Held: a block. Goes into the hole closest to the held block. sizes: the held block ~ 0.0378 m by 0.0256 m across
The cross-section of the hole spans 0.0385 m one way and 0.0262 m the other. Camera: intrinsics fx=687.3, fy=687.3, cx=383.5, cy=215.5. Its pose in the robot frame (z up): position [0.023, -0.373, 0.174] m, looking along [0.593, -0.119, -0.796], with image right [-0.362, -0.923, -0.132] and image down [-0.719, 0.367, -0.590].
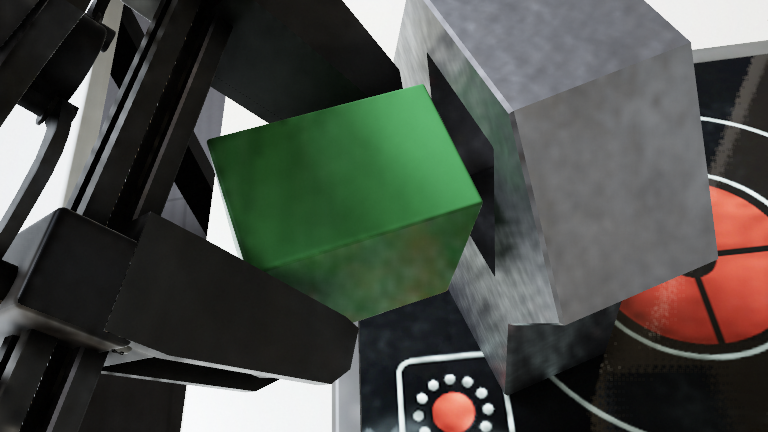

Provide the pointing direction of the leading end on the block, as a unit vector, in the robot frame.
[0.00, -0.99, -0.14]
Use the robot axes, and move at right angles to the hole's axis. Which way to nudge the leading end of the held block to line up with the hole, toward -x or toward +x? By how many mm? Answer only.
0.3 mm +x
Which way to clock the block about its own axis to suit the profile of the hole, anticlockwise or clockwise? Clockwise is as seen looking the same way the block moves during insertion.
anticlockwise
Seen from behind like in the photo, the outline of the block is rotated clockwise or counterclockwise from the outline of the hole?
clockwise
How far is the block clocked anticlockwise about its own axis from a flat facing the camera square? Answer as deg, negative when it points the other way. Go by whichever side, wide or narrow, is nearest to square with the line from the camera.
26
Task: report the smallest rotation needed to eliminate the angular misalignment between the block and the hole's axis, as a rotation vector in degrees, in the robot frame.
[-8, 0, 0]
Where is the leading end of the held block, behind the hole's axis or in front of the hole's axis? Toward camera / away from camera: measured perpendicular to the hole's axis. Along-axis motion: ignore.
behind
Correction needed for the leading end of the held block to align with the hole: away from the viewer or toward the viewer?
toward
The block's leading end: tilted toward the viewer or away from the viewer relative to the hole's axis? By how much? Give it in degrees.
6° away
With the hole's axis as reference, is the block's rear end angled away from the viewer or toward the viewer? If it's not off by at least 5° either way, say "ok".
toward
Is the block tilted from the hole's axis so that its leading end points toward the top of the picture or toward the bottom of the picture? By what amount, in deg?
5° down
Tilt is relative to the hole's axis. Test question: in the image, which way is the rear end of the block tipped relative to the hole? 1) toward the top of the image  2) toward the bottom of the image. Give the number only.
1
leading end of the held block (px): [437, 195]
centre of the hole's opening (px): [462, 170]
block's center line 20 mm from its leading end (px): [338, 225]
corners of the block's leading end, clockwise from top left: [423, 82], [484, 202], [448, 291], [402, 190]
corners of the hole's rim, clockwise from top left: [426, 51], [493, 147], [495, 277], [441, 186]
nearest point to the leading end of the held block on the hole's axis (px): [434, 181]
